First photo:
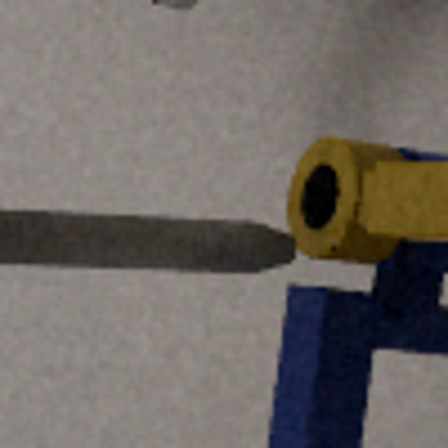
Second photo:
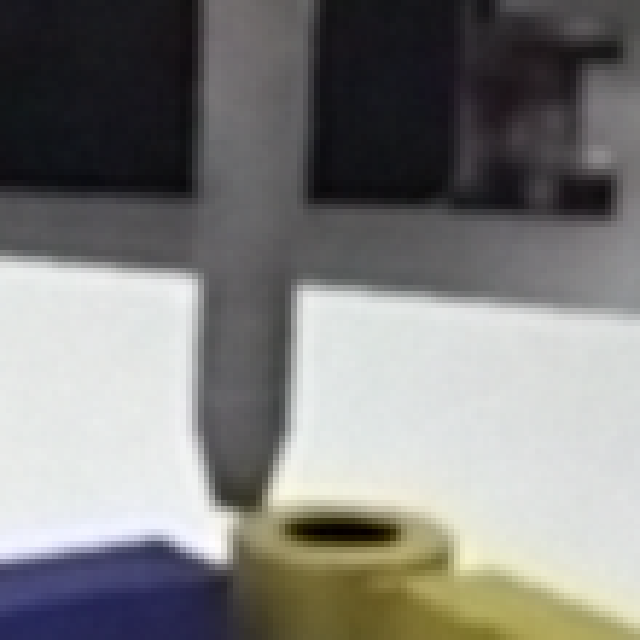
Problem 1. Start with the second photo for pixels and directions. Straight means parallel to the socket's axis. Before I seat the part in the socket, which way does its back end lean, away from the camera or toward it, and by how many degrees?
Toward the camera, by 6 degrees.

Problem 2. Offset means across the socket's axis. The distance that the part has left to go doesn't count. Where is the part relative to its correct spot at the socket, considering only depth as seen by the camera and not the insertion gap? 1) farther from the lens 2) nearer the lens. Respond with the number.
2

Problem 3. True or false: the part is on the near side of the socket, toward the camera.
True

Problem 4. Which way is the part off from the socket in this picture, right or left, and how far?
Left, 6.3 mm

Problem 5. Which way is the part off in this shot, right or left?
It's off to the left.
